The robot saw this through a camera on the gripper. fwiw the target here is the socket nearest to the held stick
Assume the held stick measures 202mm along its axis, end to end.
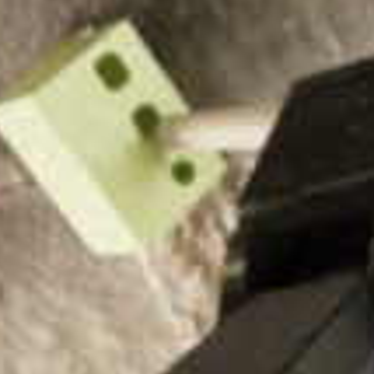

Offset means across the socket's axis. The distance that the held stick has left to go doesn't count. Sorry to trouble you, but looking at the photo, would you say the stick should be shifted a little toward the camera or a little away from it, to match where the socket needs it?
toward
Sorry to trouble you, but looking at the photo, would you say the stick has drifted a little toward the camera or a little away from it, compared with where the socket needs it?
away
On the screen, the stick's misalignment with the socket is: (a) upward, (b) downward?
(b) downward
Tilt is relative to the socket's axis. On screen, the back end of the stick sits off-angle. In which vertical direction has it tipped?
Down
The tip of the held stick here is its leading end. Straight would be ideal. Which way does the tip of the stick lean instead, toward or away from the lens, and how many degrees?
Toward the lens, 4°
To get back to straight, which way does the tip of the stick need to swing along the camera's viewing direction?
Away from the camera
